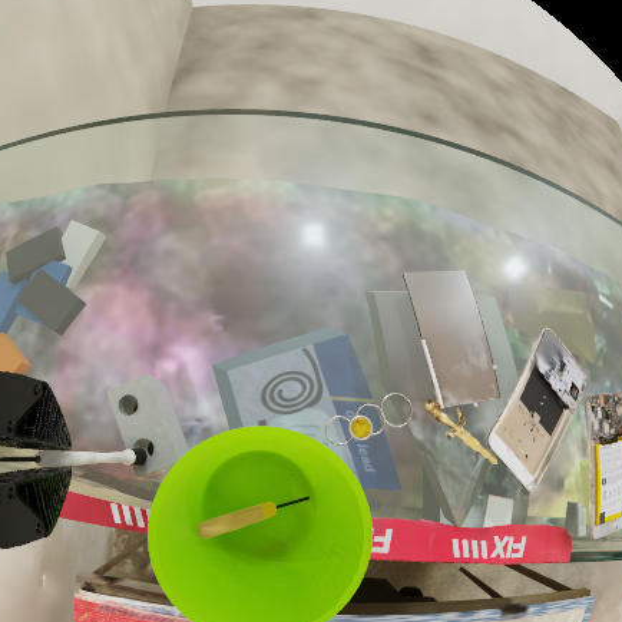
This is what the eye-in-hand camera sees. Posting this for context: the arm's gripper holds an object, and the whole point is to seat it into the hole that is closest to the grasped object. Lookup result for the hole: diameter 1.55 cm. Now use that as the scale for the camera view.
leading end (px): [139, 456]
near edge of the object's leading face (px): [147, 456]
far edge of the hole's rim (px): [133, 449]
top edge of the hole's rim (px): [143, 437]
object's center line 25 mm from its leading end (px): [118, 457]
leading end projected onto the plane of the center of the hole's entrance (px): [140, 456]
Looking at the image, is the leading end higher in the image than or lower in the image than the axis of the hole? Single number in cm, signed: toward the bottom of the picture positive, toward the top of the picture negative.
+0.57
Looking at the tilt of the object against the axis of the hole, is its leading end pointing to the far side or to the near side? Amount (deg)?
15° to the near side
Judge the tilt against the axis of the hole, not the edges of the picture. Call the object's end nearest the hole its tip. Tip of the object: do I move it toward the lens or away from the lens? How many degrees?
Away from the lens, 15°
